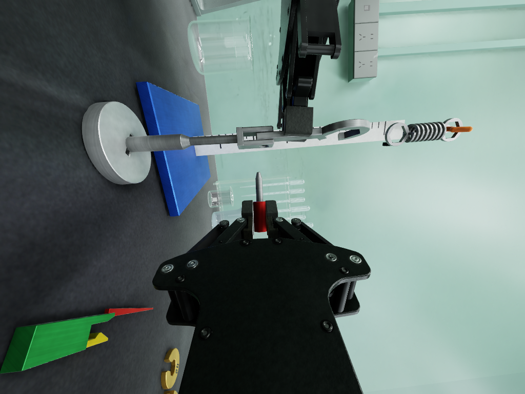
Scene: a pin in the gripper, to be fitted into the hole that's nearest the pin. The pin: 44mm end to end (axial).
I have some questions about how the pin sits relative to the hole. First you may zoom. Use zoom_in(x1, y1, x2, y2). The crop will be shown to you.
zoom_in(210, 100, 310, 200)
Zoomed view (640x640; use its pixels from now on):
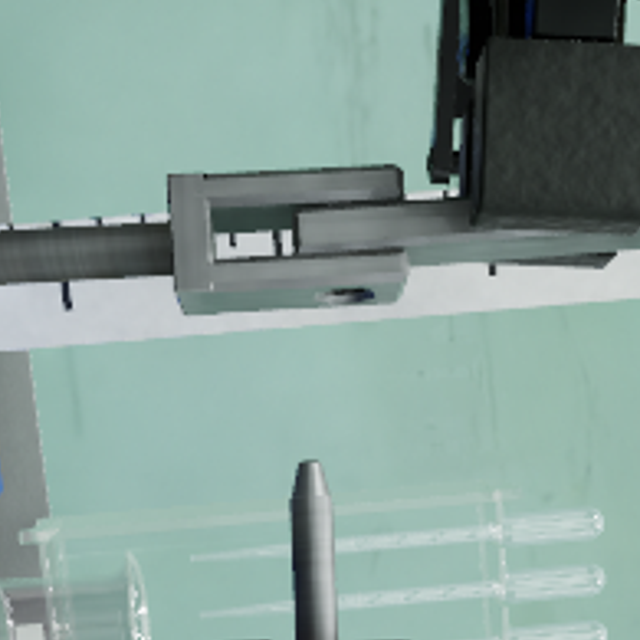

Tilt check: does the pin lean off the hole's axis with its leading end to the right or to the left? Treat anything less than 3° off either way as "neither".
neither
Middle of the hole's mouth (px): (345, 295)
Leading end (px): (309, 461)
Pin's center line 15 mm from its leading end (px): (314, 591)
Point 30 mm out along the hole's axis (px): (361, 557)
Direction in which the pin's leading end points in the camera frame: [-0.04, -1.00, 0.00]
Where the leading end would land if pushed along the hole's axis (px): (299, 301)
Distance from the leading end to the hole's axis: 5.4 mm
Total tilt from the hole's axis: 1°
